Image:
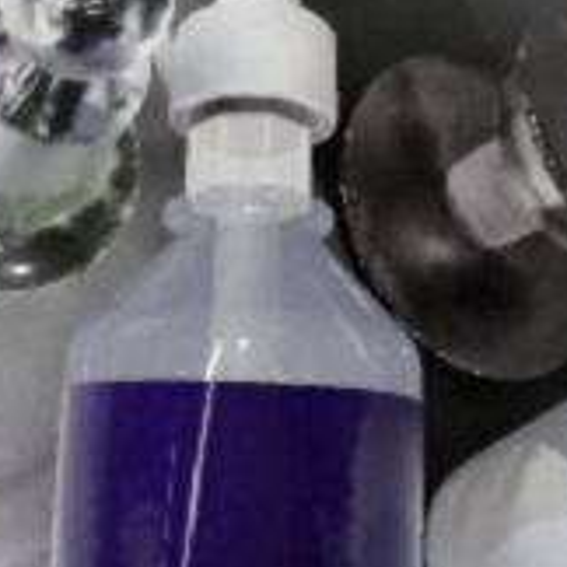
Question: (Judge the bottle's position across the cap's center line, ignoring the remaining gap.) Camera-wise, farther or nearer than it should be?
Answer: Farther
